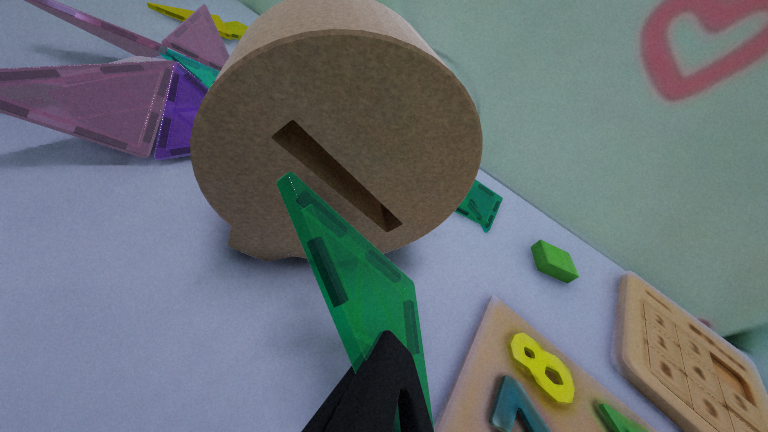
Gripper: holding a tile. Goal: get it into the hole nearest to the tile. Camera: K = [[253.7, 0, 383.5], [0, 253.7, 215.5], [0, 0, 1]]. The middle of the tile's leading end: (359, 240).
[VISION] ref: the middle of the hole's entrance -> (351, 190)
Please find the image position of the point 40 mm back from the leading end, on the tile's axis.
(352, 354)
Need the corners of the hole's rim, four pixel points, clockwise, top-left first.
(270, 137), (292, 119), (403, 224), (386, 232)
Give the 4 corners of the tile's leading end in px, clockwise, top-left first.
(279, 179), (291, 170), (413, 281), (403, 285)
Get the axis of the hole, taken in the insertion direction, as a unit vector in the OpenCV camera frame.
[-0.17, -0.75, 0.64]
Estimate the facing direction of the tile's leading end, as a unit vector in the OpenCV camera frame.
[-0.03, -0.66, 0.75]
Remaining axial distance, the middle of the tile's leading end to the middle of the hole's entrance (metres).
0.027 m
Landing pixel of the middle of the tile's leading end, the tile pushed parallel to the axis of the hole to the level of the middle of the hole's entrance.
(352, 189)
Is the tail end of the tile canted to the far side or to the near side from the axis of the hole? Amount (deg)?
near side, 9 deg
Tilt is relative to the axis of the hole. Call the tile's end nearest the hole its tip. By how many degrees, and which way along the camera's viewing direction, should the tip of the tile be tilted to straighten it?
9° toward the camera
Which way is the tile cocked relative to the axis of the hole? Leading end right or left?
right
